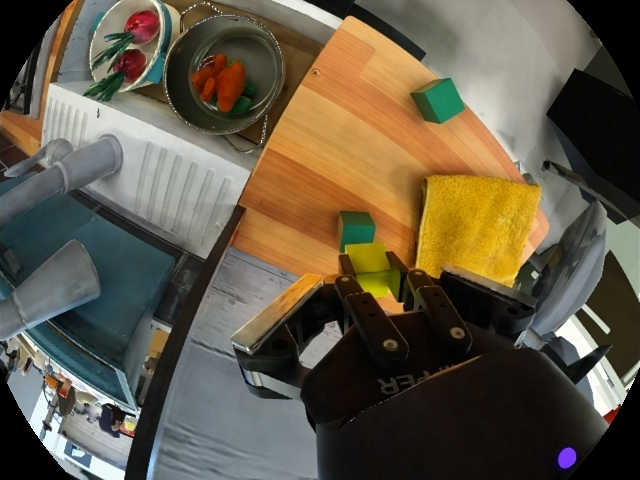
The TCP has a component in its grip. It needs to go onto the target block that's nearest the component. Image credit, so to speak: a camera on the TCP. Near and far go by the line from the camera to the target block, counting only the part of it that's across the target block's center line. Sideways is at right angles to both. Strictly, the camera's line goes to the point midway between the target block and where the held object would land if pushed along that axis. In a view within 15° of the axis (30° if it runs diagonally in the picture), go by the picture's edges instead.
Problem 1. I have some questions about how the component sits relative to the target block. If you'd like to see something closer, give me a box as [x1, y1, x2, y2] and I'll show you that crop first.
[300, 200, 400, 300]
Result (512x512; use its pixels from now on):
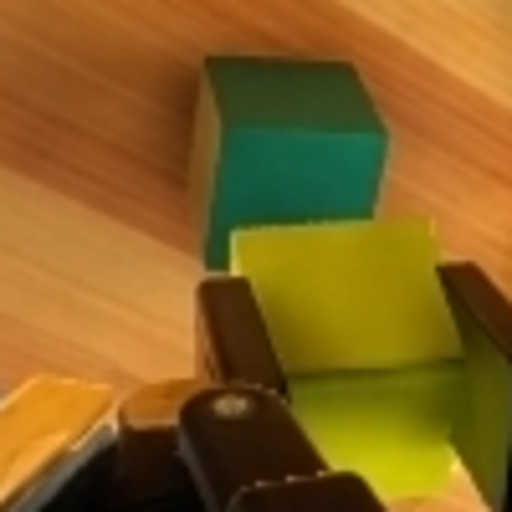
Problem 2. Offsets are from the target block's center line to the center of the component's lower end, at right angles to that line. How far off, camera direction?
1.9 mm too close to the camera.
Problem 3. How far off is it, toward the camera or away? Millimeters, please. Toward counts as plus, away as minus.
+1.9 mm
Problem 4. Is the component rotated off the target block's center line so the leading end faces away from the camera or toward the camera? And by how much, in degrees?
Toward, 6°
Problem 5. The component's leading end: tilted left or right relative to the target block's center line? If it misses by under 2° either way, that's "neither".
Right
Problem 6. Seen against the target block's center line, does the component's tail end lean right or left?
Left
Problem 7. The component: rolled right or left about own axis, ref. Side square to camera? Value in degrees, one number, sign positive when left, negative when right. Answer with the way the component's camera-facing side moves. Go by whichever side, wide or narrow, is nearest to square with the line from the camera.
-13
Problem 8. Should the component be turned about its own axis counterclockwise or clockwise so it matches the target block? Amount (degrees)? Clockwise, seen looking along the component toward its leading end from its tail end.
Clockwise, 8°
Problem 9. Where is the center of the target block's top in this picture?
(296, 205)
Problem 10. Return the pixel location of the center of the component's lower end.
(326, 294)
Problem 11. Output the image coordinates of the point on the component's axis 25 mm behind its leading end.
(355, 418)
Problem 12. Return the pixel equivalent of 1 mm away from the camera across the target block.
4.8
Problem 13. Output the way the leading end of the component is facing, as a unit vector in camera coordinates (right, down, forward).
[-0.03, -0.63, 0.78]
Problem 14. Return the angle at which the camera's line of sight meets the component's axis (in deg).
45°
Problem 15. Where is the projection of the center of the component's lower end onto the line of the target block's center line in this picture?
(328, 303)
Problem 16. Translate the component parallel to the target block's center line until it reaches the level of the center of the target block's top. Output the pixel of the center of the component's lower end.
(294, 196)
